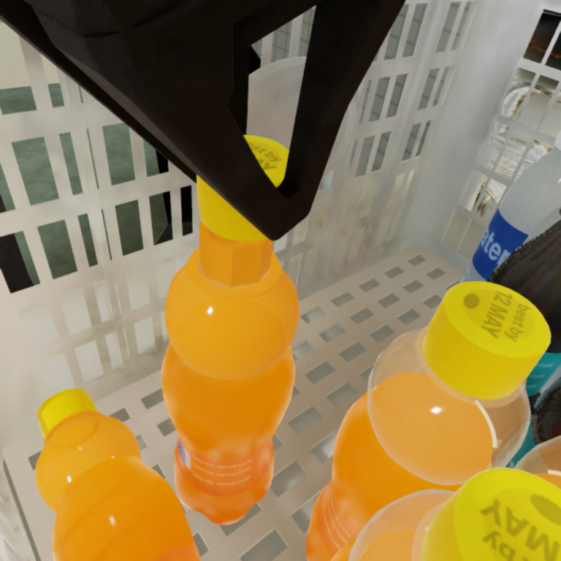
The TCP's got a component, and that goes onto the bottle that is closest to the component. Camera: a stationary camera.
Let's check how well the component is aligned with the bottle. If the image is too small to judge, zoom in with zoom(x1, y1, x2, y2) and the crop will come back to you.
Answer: zoom(140, 120, 310, 290)
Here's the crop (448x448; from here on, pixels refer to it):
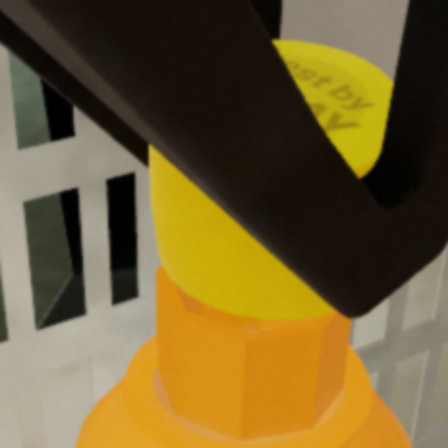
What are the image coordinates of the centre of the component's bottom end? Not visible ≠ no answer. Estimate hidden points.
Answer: [279, 244]
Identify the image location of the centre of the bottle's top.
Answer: [256, 280]
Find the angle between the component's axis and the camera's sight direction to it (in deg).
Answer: 55°
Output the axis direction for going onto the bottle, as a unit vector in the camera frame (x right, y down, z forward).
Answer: [-0.11, 0.74, 0.66]
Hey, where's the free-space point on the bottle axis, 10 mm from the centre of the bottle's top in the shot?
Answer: [260, 206]
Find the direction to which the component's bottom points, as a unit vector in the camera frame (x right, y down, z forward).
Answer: [-0.06, 0.72, 0.69]
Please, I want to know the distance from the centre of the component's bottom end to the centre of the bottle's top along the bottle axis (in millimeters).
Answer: 5 mm
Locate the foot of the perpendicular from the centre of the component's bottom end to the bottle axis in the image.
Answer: [258, 247]
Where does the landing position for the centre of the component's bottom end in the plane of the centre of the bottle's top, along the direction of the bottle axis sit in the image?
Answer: [277, 277]
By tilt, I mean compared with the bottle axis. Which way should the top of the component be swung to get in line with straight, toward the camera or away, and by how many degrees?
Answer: Away from the camera, 2°
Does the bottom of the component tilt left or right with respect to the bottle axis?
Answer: right
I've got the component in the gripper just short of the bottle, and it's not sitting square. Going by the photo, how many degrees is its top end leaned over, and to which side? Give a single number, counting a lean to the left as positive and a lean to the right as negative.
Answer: 3°
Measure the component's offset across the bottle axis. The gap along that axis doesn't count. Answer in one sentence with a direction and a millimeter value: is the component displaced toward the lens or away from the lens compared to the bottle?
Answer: It is displaced 1 mm away from the lens.
